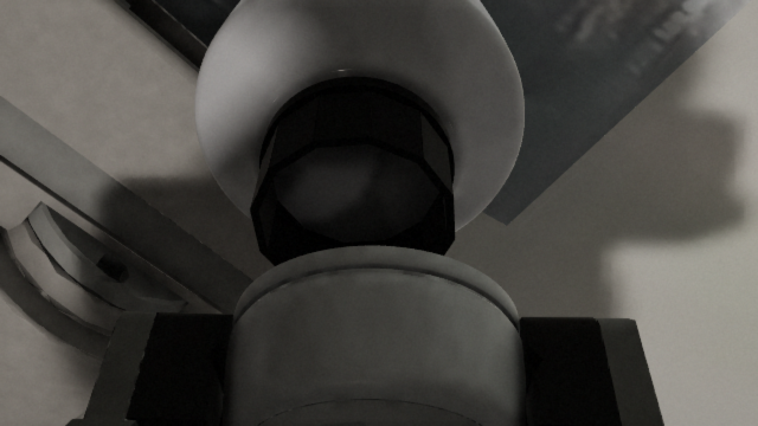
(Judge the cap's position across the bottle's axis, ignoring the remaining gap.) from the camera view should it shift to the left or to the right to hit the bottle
to the left
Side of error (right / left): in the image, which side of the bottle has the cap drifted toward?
Right
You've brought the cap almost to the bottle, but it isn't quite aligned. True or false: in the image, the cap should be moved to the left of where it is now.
True
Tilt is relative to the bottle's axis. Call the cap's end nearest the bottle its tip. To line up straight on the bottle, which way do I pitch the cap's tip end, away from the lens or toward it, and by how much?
Away from the lens, 13°
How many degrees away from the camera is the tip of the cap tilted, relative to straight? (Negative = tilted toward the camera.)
-13°
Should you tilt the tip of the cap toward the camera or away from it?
away
